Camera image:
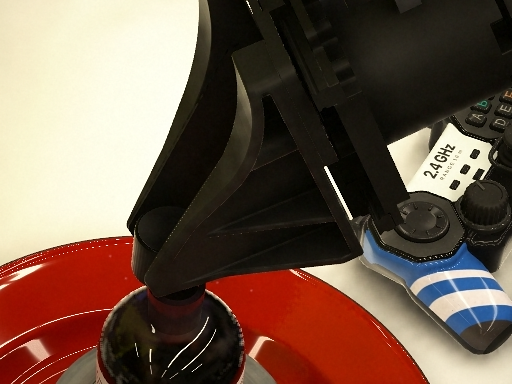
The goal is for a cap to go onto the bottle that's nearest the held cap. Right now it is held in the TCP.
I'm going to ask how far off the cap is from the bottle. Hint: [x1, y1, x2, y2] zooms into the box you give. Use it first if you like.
[100, 200, 240, 340]
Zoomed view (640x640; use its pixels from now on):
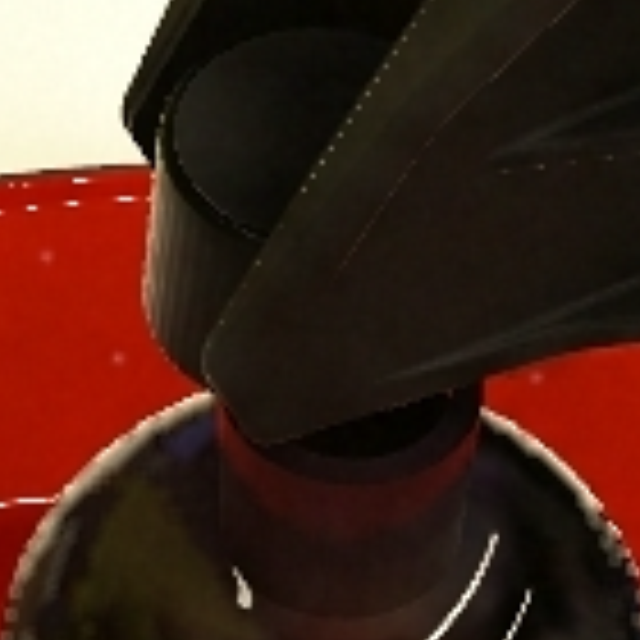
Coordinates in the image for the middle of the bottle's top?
[351, 383]
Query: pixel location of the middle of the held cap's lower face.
[303, 302]
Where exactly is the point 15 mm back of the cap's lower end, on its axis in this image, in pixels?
[313, 178]
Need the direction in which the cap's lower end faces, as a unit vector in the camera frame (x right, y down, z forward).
[-0.09, 0.71, 0.70]
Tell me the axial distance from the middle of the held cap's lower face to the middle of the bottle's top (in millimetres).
3
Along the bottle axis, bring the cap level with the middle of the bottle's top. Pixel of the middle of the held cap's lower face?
[301, 327]
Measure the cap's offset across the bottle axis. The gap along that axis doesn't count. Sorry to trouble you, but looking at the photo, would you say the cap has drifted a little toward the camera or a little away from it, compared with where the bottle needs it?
away
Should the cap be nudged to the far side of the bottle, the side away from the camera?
No
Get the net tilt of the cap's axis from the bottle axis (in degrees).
0.9
